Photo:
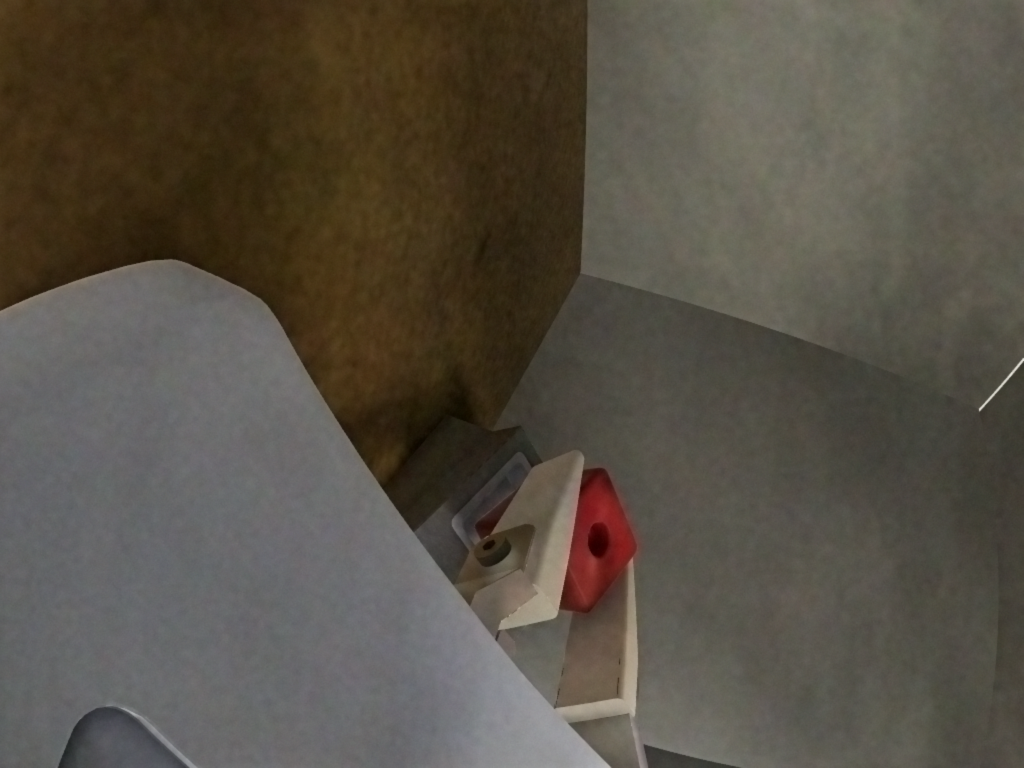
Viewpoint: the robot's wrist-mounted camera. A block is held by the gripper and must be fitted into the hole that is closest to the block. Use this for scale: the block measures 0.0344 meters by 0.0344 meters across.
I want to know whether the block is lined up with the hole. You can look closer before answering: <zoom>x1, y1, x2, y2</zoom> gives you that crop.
<zoom>360, 390, 690, 720</zoom>
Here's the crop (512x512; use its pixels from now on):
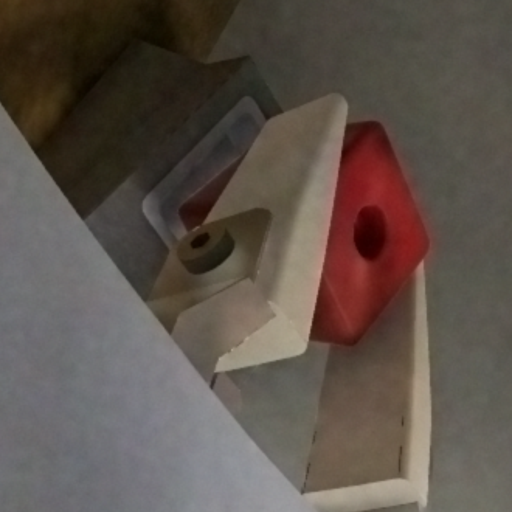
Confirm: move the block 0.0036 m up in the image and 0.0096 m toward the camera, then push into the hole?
Not yet. That move goes the wrong way. Roll the block 8 deg counterclockwise, as seen from its rear end. Shift the block 0.0036 m up in the image and 0.0096 m away from the camera. Then slide it straight in.
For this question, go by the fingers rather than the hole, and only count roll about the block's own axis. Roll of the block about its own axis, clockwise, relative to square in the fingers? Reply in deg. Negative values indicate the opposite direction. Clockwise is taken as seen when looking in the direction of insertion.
8
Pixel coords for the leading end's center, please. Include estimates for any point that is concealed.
[252, 229]
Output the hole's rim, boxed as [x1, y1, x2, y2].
[153, 108, 315, 320]
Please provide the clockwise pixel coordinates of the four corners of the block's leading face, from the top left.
[170, 208], [267, 129], [321, 244], [236, 331]
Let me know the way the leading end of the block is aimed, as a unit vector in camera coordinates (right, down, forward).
[-0.67, 0.21, 0.71]
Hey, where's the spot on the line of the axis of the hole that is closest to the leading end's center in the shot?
[282, 214]
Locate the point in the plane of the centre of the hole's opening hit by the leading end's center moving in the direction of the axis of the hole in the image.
[212, 227]
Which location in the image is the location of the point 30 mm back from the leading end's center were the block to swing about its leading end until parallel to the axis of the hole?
[354, 231]
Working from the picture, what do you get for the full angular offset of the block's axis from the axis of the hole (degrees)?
0 deg
